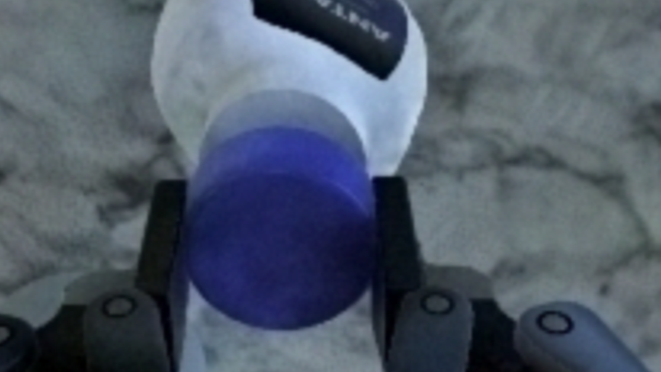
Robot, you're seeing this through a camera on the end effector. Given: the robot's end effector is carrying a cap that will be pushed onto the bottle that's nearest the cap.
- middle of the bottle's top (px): (282, 169)
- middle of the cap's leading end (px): (282, 211)
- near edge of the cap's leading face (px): (288, 125)
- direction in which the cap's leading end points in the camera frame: [-0.02, -0.52, 0.85]
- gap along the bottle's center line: 7 mm
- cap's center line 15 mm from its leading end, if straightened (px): (279, 248)
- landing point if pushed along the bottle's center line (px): (283, 195)
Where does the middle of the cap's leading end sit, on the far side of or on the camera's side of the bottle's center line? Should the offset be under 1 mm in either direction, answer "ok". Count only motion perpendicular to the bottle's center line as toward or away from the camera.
far side
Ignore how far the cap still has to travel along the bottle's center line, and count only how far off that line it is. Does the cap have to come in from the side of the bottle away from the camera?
Yes
